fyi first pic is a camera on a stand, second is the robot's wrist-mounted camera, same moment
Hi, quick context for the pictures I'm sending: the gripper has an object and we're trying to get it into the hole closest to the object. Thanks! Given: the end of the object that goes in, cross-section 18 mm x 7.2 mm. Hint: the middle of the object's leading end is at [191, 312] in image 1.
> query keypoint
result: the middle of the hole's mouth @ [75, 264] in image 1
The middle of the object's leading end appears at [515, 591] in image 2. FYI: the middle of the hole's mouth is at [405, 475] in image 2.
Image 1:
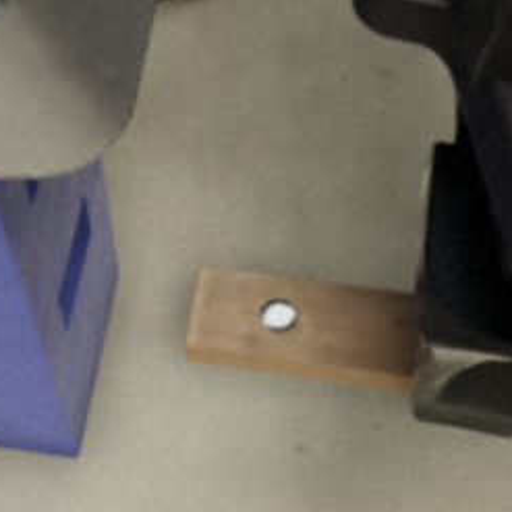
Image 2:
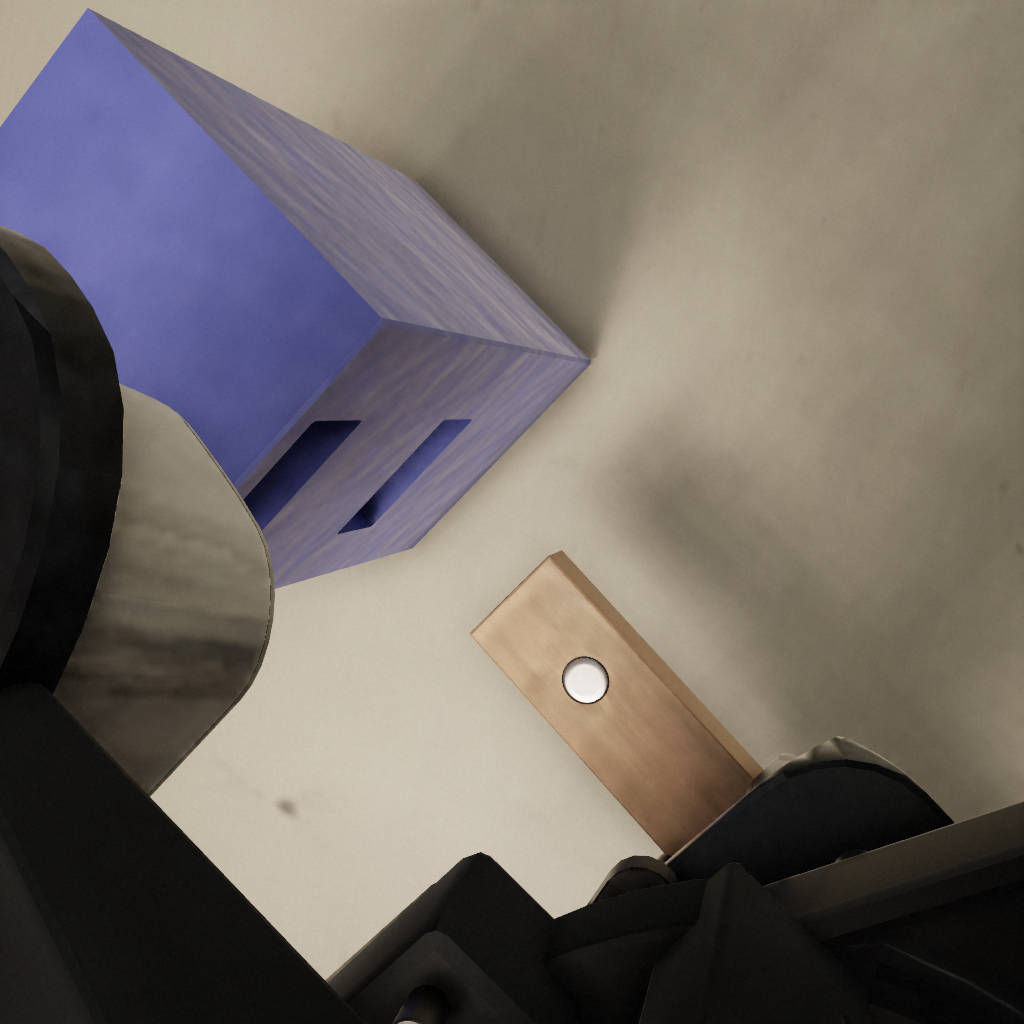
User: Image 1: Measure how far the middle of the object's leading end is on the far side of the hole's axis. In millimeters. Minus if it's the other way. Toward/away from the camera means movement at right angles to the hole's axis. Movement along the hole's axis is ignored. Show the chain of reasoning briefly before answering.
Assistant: Image 1: leading end at [191, 312], hole at [75, 264]
Image 2: leading end at [515, 591], hole at [405, 475]
Let g be the gap along the axis, d the offset away from image 1's camera, and s the offset downward in image 1
s ≈ 6.1 mm
In image 1 it looks 23.4 mm out along the axis: 0.98 g + 0.21 d = 23.4
In image 2 it looks 0.2 mm across the axis (right is positive): 0.74 d - 0.67 s = 0.2
Solving: g = 22.6 mm, d = 5.8 mm
Answer: +5.8
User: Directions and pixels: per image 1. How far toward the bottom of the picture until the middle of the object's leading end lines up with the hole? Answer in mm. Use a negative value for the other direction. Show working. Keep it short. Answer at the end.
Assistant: Leading end at [191, 312], hole at [75, 264]
Gap along the axis ≈ 22.7 mm
Pushed straight in, it lands at [78, 297]
Its miss has a component of 32.0 px toward the bottom of the picture
Scale that way ≈ 5.21 px/mm
Offset = 32.0 / 5.21 = 6.1 mm
Answer: -6.1
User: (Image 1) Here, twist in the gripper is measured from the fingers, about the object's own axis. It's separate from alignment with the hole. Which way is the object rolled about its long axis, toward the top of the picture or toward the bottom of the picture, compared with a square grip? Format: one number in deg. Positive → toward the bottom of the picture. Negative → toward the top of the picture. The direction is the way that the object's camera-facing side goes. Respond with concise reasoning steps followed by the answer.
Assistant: Across its leading end, its midline runs from [183, 353] to [198, 273]
Square in the fingers, that would run from [183, 352] to [198, 273]
So it's rolled about 1° toward the bottom of the picture
Answer: +1
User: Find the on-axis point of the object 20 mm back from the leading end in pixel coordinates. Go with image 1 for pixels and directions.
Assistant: [293, 326]
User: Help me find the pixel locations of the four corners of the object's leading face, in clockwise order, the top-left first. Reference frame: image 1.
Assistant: [198, 263], [199, 282], [184, 361], [183, 344]
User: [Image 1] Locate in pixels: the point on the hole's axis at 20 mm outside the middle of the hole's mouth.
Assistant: [178, 278]
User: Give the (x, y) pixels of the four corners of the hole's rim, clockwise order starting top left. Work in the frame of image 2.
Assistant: [444, 419], [473, 419], [371, 526], [336, 534]
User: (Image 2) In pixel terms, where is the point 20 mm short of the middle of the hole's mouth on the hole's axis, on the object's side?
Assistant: [497, 574]
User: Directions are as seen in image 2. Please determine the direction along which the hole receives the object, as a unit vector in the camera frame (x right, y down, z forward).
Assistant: [-0.68, -0.72, 0.14]
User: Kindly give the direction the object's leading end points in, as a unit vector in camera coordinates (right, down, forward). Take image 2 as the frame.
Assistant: [-0.67, -0.73, 0.15]
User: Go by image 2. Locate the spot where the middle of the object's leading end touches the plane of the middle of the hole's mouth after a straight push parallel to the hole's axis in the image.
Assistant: [415, 483]
